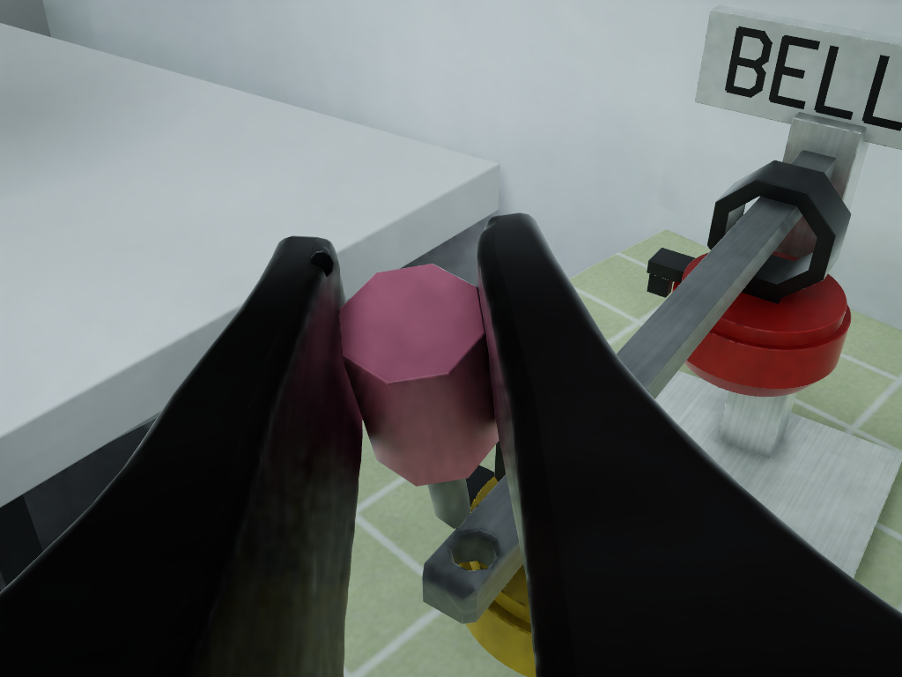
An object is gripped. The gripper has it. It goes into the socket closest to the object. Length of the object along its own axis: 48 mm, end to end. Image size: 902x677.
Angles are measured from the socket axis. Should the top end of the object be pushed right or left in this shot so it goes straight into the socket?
Right.

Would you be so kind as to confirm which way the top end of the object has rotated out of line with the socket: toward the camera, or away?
Toward

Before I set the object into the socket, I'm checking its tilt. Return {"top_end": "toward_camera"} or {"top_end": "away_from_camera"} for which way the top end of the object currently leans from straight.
{"top_end": "toward_camera"}

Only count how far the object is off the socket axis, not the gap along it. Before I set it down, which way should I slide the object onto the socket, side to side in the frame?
Right

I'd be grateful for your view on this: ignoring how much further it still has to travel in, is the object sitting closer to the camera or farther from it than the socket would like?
farther

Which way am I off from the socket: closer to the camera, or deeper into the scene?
Deeper into the scene.

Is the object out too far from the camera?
Yes
